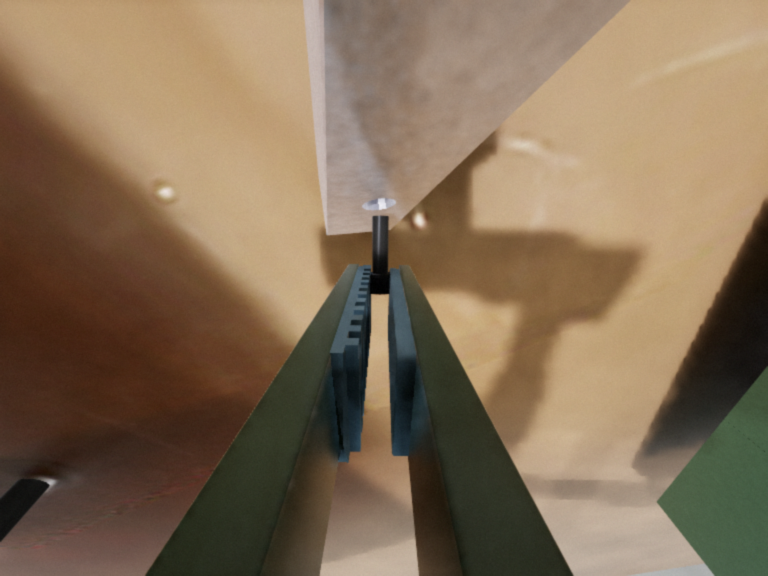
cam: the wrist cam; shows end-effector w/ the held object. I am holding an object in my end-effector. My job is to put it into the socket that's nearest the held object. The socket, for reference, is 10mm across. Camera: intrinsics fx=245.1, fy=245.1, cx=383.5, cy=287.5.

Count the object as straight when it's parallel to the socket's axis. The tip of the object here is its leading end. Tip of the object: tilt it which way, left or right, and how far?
8° to the left

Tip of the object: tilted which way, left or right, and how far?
8° to the right

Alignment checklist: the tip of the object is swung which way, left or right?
right

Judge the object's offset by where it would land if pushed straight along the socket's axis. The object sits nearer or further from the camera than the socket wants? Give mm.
Further, 3 mm.

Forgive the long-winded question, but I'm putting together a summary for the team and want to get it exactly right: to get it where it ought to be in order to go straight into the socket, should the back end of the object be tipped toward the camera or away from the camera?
Toward

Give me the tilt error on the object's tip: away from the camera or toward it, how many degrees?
Toward the camera, 8°
